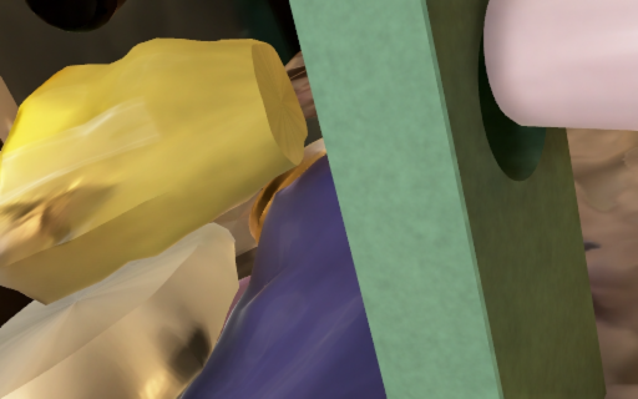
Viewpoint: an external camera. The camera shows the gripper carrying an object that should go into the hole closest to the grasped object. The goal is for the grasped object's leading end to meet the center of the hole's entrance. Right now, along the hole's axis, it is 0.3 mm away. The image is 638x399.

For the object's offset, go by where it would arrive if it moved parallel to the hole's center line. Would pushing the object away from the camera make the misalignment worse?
No

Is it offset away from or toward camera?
Toward

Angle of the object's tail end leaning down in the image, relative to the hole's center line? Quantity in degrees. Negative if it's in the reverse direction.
1
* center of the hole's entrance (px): [515, 91]
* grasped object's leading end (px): [511, 52]
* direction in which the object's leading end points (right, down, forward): [-0.81, 0.02, 0.59]
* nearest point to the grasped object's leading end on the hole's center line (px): [517, 91]
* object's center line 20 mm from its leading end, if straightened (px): [612, 37]
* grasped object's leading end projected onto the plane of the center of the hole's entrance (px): [510, 52]
